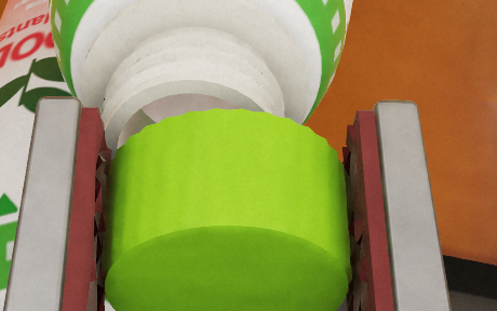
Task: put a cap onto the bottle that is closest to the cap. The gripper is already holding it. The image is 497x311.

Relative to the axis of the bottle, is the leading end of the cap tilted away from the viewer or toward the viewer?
Toward
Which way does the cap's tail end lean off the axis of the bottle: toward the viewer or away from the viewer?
Away
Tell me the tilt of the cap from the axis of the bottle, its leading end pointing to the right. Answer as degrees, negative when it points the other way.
-1
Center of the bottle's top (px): (191, 155)
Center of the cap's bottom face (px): (225, 184)
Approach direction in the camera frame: [0.00, -0.58, 0.82]
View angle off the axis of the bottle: 37 degrees
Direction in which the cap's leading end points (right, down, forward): [-0.01, -0.78, 0.63]
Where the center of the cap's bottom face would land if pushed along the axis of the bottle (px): (226, 154)
